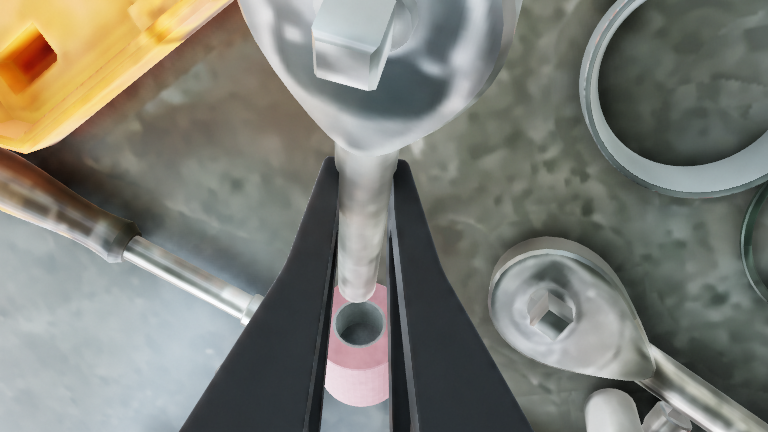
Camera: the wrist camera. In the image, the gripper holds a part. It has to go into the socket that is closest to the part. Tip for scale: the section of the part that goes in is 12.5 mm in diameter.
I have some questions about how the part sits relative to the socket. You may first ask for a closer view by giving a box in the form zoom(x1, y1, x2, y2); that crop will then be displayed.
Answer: zoom(240, 170, 460, 390)
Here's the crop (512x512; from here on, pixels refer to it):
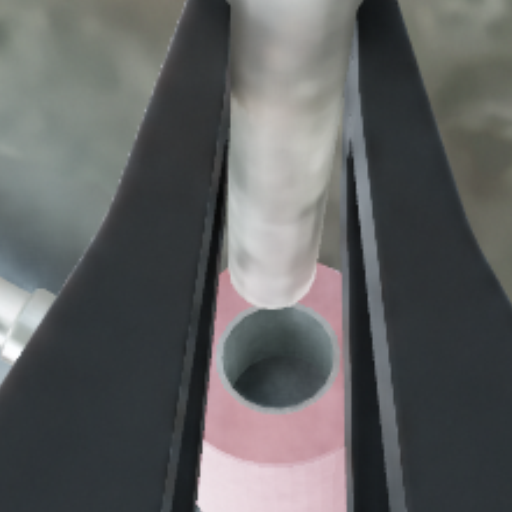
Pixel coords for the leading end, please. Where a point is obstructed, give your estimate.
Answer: (272, 270)
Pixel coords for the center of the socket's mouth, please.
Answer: (278, 356)
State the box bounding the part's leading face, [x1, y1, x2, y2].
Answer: [229, 230, 315, 311]
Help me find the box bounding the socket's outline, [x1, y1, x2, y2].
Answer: [222, 306, 333, 407]
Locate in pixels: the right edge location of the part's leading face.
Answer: (315, 268)
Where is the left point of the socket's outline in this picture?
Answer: (221, 360)
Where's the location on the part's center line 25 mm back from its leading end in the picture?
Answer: (277, 207)
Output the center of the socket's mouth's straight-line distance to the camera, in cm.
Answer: 23.6 cm
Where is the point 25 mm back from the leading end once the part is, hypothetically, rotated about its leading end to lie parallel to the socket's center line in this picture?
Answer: (265, 177)
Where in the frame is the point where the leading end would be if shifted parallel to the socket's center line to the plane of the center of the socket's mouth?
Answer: (278, 357)
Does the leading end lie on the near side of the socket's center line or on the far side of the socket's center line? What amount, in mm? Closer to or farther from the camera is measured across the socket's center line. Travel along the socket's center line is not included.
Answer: 0 mm
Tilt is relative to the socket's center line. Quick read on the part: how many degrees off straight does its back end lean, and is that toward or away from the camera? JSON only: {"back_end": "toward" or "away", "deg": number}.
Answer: {"back_end": "toward", "deg": 10}
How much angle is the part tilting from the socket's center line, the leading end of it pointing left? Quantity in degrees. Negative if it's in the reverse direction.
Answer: 3
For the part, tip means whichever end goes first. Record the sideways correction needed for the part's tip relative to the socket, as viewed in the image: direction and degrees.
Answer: Right, 3°
